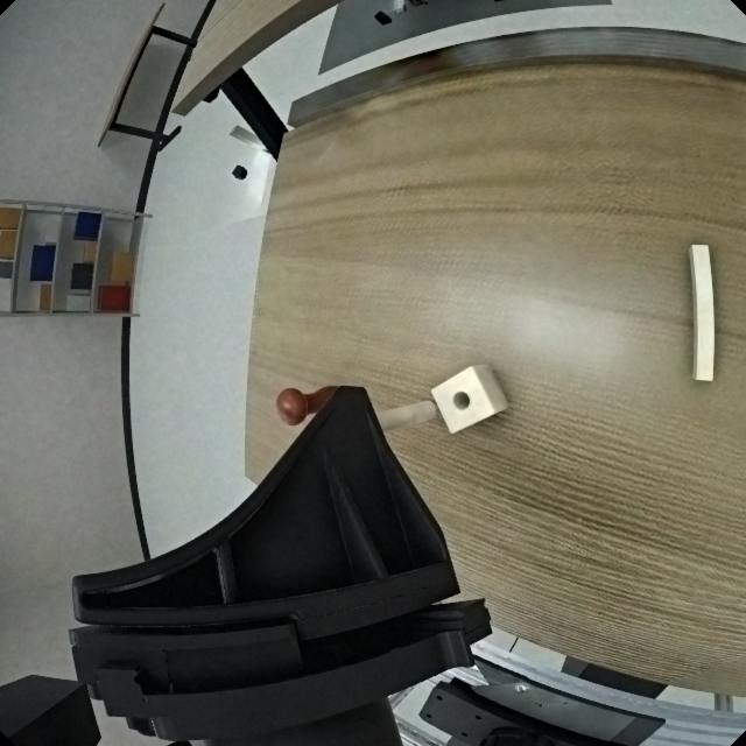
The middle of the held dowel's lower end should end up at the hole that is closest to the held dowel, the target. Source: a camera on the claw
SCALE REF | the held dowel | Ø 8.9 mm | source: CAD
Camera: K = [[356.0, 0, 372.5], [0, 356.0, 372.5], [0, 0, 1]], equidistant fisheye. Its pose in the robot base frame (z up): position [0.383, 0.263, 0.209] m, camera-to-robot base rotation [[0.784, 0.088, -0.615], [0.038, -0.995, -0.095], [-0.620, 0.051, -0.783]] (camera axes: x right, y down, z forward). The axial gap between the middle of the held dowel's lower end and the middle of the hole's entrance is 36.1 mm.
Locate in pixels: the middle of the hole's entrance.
(461, 400)
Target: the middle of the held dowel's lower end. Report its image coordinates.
(429, 409)
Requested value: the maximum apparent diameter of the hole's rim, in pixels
18 px
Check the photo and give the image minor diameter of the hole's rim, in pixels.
16 px
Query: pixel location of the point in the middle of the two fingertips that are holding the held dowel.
(344, 394)
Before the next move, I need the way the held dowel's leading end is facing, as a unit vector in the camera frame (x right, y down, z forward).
[0.79, -0.12, 0.60]
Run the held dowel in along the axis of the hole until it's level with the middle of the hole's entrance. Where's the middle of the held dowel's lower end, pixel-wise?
(460, 400)
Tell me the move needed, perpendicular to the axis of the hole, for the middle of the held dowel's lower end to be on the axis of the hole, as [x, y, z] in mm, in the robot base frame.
[0.1, -0.1, 0.0]
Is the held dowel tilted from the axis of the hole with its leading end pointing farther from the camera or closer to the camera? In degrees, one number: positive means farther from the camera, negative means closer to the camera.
-15
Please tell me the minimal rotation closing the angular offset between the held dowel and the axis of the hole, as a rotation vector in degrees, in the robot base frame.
[-5, 14, 0]
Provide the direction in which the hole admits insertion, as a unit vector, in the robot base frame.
[0.00, 0.00, -1.00]
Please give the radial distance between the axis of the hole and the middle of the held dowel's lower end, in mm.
0.2 mm
